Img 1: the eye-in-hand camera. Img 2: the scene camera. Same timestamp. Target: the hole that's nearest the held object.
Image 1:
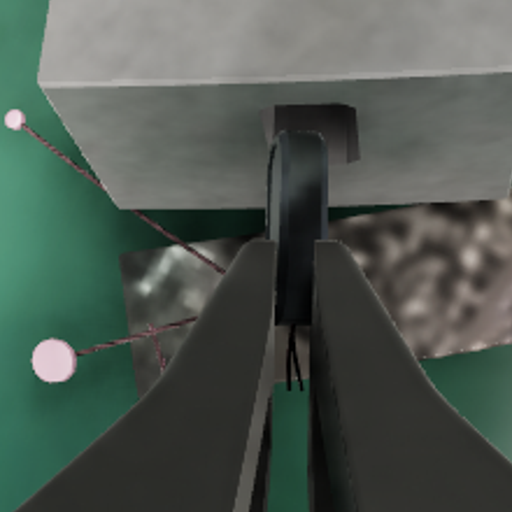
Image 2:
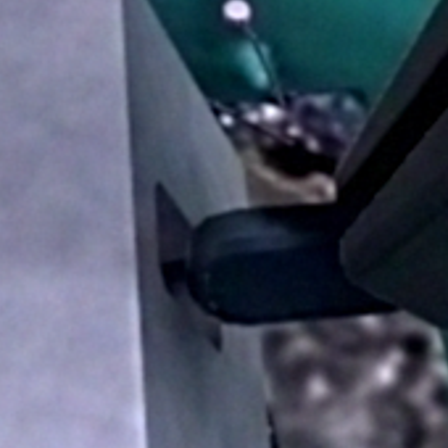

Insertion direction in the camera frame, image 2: [-0.98, 0.19, 0.06]
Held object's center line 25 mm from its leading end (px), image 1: (292, 357)
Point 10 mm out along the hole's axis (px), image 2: (301, 248)
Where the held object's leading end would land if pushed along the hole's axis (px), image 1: (297, 128)
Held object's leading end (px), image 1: (297, 132)
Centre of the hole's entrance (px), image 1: (311, 136)

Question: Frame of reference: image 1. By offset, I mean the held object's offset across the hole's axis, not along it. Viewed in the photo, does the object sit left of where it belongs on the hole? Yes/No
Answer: Yes

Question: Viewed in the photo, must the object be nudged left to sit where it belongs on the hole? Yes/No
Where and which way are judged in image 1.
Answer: No

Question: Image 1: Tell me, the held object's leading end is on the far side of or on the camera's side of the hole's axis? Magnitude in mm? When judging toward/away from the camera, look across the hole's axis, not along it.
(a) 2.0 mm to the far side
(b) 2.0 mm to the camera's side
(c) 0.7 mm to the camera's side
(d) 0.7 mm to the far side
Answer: b
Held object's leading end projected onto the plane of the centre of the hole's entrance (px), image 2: (182, 274)
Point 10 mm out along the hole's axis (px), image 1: (311, 219)
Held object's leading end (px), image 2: (187, 273)

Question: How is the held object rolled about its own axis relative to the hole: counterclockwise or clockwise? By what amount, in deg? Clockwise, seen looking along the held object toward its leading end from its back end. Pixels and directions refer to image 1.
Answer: Clockwise, 16°

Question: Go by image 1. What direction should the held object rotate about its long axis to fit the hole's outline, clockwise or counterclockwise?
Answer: Counterclockwise

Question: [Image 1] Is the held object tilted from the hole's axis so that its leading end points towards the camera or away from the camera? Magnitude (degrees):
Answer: Towards, 11°

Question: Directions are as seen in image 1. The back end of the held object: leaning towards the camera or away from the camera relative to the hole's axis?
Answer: Away
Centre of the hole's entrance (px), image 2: (190, 270)
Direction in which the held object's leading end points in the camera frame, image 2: [-0.99, 0.09, -0.11]

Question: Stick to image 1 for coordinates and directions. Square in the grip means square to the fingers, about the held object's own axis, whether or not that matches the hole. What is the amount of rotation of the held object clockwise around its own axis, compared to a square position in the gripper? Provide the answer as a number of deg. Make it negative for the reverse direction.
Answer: 10

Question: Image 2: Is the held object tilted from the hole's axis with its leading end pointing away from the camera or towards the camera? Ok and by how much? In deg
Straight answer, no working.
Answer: Towards, 9°

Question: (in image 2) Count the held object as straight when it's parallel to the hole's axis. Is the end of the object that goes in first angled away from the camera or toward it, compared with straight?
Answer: toward
